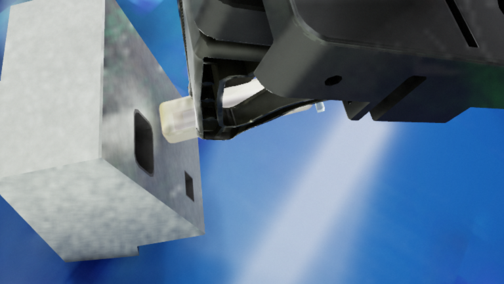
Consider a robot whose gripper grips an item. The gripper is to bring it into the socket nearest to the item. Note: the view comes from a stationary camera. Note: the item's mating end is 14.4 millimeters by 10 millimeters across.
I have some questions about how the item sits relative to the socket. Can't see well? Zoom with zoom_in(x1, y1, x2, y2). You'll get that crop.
zoom_in(90, 70, 240, 220)
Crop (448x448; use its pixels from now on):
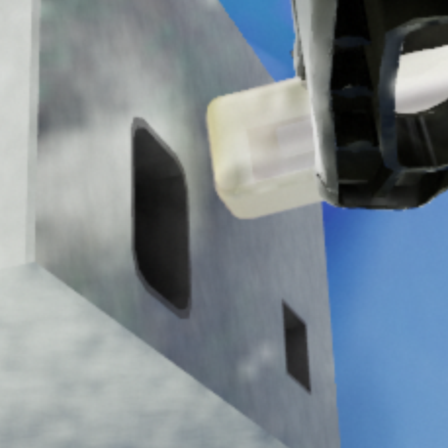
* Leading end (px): (217, 163)
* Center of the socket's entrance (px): (162, 218)
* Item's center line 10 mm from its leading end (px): (294, 143)
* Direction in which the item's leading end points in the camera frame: [-0.97, 0.24, 0.04]
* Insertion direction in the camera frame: [-0.97, 0.19, 0.13]
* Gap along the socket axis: 3.1 mm
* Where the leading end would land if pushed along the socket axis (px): (193, 167)
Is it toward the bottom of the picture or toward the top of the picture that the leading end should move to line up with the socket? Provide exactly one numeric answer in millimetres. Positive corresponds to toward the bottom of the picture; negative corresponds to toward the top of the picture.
+5.2
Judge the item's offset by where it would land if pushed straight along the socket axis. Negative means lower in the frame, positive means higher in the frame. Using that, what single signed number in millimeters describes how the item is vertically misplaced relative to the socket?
+5.2 mm
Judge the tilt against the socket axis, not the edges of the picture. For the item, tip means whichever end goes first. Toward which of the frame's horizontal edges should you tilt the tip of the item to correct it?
Toward the top edge
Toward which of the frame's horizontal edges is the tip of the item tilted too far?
Toward the bottom edge
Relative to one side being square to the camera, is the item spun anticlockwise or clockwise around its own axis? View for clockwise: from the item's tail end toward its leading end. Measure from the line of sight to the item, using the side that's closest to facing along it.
Clockwise
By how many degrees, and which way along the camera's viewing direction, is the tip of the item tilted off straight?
5° toward the camera
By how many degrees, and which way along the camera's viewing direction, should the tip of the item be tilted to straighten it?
5° away from the camera
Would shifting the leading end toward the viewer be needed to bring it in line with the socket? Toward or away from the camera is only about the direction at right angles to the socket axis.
Yes
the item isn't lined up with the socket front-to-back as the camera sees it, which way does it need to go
forward, toward the camera
